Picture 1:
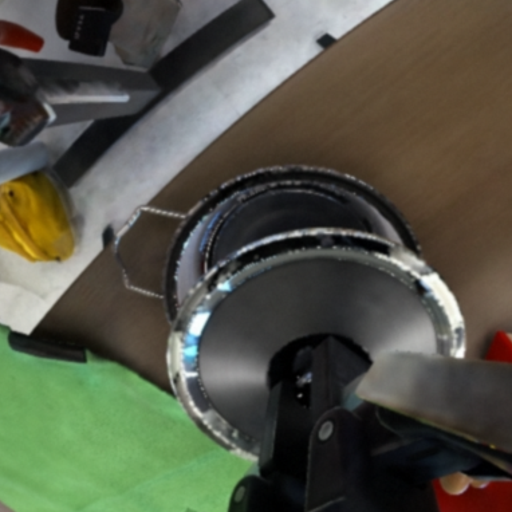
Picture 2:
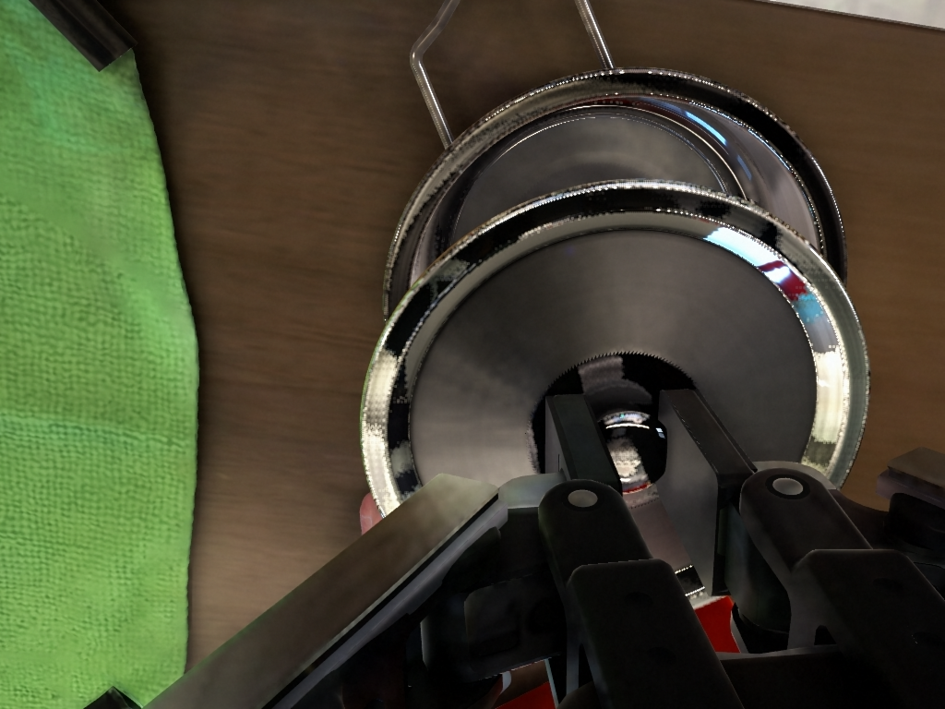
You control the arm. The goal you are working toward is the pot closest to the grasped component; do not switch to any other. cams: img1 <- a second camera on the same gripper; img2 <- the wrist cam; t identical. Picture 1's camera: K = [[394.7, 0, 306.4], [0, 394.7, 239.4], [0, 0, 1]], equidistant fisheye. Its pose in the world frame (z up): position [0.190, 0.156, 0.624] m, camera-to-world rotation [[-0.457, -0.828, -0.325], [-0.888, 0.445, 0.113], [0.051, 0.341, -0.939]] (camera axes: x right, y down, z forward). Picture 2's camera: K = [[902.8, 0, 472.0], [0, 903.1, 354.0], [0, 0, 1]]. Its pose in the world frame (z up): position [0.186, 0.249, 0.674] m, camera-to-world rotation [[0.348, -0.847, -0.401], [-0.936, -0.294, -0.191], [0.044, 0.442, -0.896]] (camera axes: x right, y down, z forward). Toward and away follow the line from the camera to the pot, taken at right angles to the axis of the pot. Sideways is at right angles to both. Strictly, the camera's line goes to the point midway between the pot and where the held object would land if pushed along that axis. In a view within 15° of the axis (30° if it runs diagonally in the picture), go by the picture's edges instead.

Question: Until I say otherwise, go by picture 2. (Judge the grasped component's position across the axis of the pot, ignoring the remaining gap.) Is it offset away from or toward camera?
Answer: Away
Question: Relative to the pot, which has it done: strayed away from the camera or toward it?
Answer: away
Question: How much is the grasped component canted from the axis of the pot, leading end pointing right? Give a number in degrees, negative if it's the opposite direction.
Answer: -1
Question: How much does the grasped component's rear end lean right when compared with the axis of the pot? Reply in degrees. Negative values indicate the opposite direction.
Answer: +1
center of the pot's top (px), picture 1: [295, 302]
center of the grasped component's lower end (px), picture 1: [319, 371]
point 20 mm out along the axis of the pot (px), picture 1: [297, 332]
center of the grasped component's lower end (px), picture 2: [613, 424]
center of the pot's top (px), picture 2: [616, 309]
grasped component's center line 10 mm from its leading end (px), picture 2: [624, 451]
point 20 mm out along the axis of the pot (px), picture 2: [635, 350]
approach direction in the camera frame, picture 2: [-0.04, -0.44, 0.90]
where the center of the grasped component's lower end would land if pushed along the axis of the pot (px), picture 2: [592, 366]
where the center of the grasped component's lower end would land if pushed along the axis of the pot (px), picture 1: [314, 330]
